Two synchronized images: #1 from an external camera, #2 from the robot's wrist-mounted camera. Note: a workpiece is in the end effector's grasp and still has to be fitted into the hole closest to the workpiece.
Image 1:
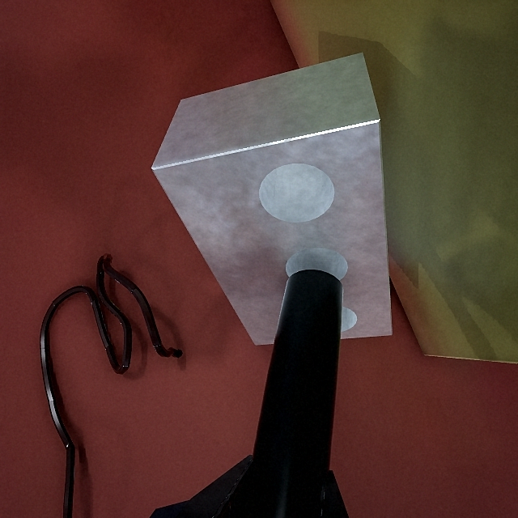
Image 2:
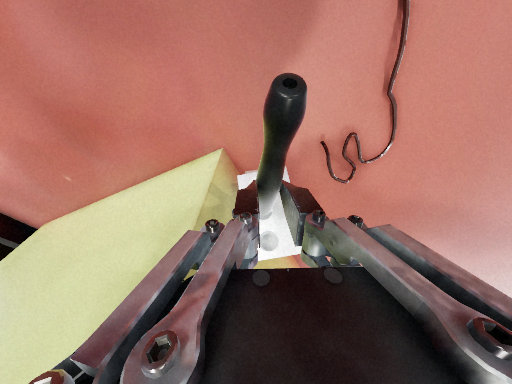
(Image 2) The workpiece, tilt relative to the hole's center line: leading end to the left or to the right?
left
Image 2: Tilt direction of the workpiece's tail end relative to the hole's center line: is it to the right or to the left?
right
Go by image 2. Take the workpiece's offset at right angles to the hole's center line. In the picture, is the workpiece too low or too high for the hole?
It's too high in the picture.
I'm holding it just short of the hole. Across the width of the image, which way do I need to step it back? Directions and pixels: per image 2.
To the left.
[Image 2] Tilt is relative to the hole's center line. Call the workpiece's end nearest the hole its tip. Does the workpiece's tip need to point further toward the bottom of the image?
No
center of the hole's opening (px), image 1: (316, 268)
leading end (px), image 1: (314, 285)
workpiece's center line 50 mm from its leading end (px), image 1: (294, 436)
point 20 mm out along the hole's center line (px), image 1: (317, 317)
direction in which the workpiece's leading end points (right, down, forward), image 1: [0.20, -0.77, 0.60]
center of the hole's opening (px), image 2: (262, 210)
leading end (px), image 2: (263, 207)
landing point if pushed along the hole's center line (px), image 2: (263, 208)
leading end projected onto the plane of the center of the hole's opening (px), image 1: (314, 274)
